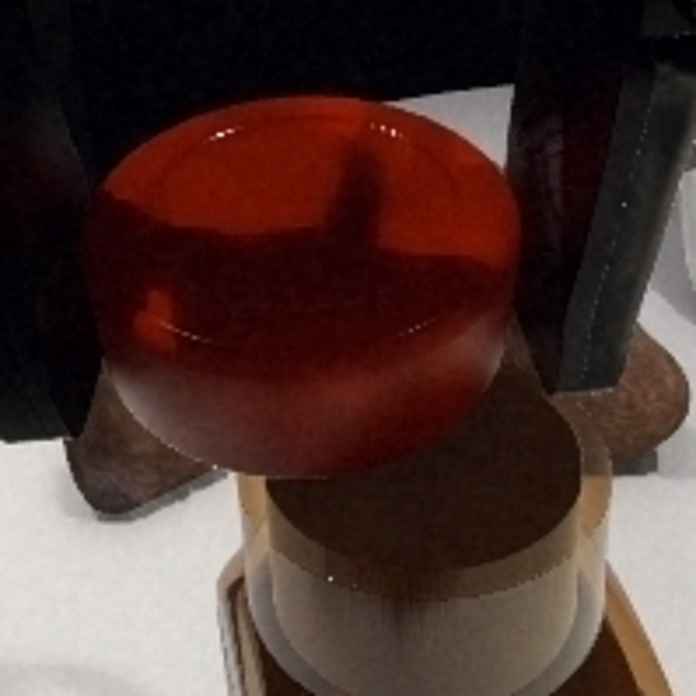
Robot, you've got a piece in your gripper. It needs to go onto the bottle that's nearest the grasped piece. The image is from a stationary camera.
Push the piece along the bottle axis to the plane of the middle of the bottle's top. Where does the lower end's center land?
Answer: [314, 389]
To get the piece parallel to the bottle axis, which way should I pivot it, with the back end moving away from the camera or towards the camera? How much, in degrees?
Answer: 18° away
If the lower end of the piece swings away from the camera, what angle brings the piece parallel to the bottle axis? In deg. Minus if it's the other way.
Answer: -18
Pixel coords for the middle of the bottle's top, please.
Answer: [419, 441]
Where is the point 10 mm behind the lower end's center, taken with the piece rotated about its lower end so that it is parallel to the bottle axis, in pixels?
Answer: [301, 219]
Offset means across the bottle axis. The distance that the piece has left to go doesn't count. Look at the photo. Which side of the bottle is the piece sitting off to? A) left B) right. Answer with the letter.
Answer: A
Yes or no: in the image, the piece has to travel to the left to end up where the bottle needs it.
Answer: No
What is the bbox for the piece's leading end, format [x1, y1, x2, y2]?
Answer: [104, 186, 504, 481]
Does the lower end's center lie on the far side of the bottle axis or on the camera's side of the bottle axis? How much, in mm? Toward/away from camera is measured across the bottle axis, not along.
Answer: 10 mm to the far side
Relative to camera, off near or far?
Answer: Far
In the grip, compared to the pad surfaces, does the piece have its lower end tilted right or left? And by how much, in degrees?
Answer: 2° left
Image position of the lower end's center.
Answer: [307, 301]
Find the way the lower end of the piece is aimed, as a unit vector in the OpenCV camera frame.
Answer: [0.00, 0.81, 0.58]
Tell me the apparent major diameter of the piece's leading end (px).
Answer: 401
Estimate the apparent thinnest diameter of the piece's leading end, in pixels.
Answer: 293
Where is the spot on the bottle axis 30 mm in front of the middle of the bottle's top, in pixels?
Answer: [411, 167]
